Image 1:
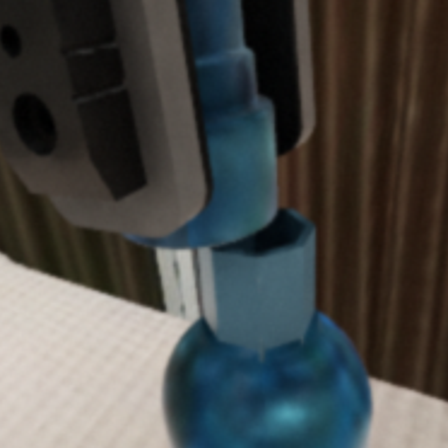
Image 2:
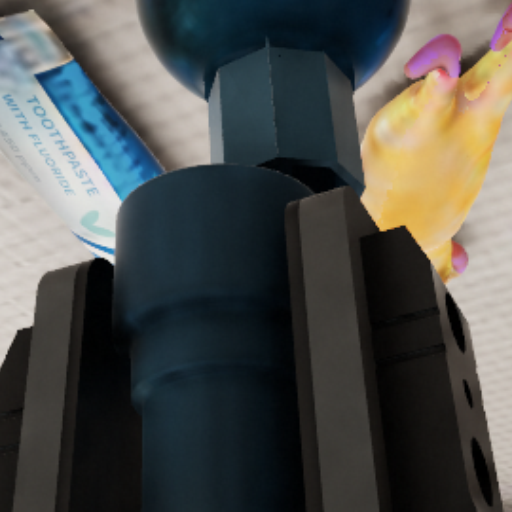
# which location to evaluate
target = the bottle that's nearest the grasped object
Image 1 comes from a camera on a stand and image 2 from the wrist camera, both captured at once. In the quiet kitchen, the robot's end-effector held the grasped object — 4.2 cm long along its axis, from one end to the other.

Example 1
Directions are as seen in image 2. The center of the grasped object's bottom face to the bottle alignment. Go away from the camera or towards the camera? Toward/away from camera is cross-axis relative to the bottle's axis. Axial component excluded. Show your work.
Image 2: leading end at (220,215), bottle at (288,199)
Image 1: leading end at (197,215), bottle at (254,227)
Let g be the gap along the axis, d the offset away from image 2's camera, and s the offset to the right in image 2
s ≈ -8.4 mm
In image 2 it looks 1.3 mm out along the axis: 0.85 g + 0.53 d + 0.02 s = 1.3
In image 1 it looks 2.3 mm out along the axis: 0.9 g - 0.35 d + 0.28 s = 2.3
Solving: g = 3.8 mm, d = -3.4 mm
=> away
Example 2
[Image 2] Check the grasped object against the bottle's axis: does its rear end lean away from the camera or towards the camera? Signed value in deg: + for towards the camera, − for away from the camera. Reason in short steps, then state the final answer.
If it were straight, the grasped object would be seen about 59° from end-on
It's seen about 58° from end-on
Its rear end leans 59 - 58 = 1° towards the camera, so its leading end points away from the camera
=> 1
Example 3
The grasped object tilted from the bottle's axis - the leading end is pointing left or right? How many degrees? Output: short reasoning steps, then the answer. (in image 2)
Leading end at (220,215)
30 mm back along its center line: (235,458)
If it were straight, that would be at (229,459)
The difference has a component of 5.7 px right
At about 9.53 px/mm, that's 5.7 / 9.53 = 0.6 mm
Its rear end leans asin(0.6 / 30) = 1° that way, so its leading end points left
=> left, 1°
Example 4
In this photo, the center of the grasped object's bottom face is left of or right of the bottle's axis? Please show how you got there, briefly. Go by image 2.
Leading end at (220,215), bottle at (288,199)
Gap along the axis ≈ 3.8 mm
Pushed straight on, it lands at (219,189)
Its miss has a component of 68.8 px left
Scale that way ≈ 8.15 px/mm
Offset = 68.8 / 8.15 = 8.4 mm
=> left
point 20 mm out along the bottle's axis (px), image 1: (247,102)
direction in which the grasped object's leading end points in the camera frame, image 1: [0.09, 0.92, 0.39]
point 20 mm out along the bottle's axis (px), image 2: (300,347)
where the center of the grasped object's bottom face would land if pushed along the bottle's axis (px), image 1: (199,237)
